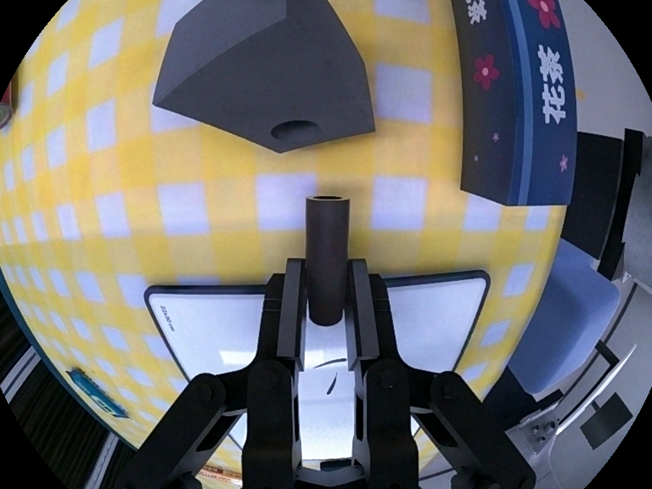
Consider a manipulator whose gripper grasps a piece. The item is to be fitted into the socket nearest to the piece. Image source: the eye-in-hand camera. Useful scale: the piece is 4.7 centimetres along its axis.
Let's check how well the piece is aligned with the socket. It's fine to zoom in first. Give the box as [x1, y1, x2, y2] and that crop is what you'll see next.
[190, 50, 520, 380]
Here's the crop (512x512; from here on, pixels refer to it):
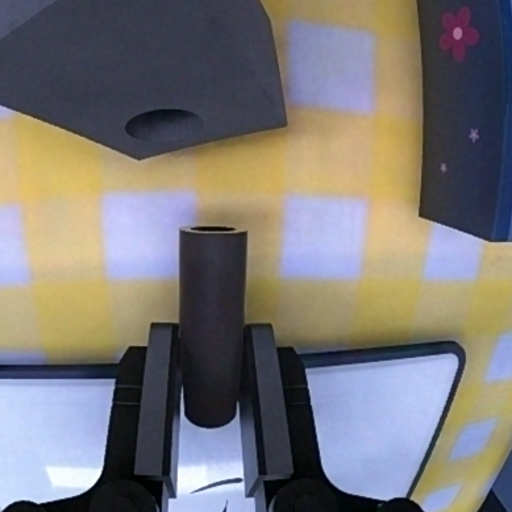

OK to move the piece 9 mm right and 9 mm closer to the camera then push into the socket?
No. That move goes the wrong way. Swing the piece's rear end 4° right and 14° closer to the camera, pivoting on its leading end. Shift the piece 9 mm left and 9 mm closer to the camera. Then push it straight in.

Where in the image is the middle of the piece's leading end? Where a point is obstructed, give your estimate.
(213, 227)

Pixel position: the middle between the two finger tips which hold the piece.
(210, 367)

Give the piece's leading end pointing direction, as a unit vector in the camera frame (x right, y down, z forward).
[0.01, -0.96, -0.27]

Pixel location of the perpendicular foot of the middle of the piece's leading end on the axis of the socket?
(168, 222)

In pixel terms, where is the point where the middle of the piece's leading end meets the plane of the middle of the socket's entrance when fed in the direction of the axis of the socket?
(206, 139)
